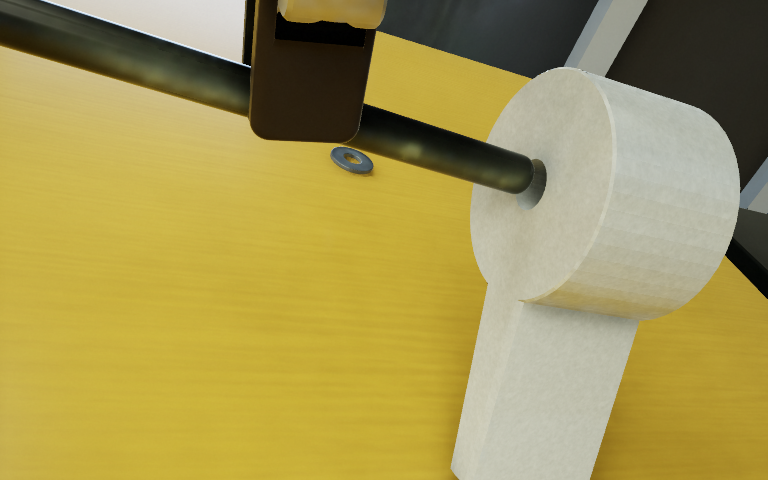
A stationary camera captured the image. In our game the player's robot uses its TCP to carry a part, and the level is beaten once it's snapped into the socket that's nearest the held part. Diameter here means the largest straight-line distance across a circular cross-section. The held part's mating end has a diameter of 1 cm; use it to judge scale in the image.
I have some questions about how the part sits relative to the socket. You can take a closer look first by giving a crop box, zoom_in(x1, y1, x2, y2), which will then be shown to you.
zoom_in(360, 70, 580, 290)
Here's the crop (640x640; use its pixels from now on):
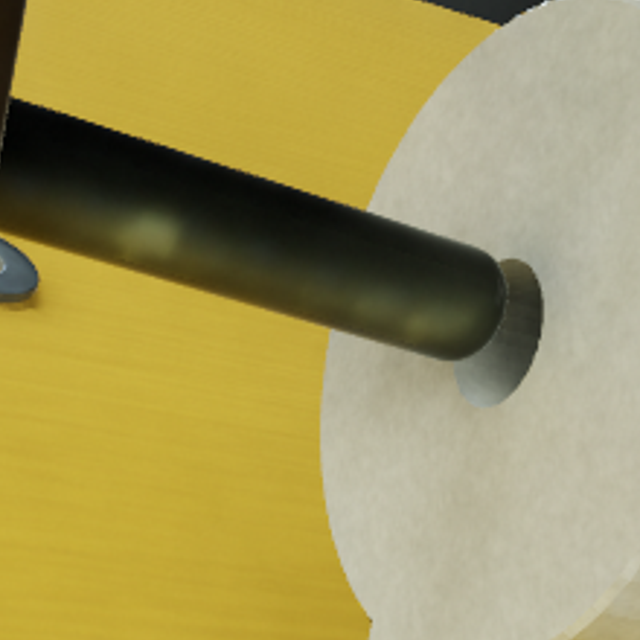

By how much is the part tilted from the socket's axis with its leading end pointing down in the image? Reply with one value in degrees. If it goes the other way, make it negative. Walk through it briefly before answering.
Leading end at [483, 312]
30 mm back along its center line: [181, 219]
If it were straight, that would be at [168, 236]
The difference has a component of 19.4 px up in the image
At about 12.82 px/mm, that's 19.4 / 12.82 = 1.5 mm
Its back end leans asin(1.5 / 30) = 3° that way, so its leading end points down in the image
Final answer: 3

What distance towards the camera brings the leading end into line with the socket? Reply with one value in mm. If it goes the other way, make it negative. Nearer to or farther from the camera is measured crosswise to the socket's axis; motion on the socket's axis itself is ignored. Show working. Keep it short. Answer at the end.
Leading end at [483, 312], socket at [496, 333]
Gap along the axis ≈ 2.2 mm
Pushed straight in, it lands at [505, 317]
Its miss has a component of 4.7 px closer to the camera
Scale that way ≈ 6.53 px/mm
Offset = 4.7 / 6.53 = 0.7 mm
Final answer: -0.7

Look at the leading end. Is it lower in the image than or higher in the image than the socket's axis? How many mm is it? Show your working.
Leading end at [483, 312], socket at [496, 333]
Gap along the axis ≈ 2.2 mm
Pushed straight in, it lands at [505, 317]
Its miss has a component of 17.5 px up in the image
Scale that way ≈ 11.8 px/mm
Offset = 17.5 / 11.8 = 1.5 mm
Final answer: higher, 1.5 mm

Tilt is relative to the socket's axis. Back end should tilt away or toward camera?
away

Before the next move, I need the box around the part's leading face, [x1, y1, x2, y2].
[450, 259, 519, 364]

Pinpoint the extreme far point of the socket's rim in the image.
[456, 323]

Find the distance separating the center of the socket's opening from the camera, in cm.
17.5 cm

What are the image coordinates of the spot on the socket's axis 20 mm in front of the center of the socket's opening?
[294, 285]

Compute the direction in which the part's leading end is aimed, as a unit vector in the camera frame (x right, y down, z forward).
[0.88, 0.20, 0.43]
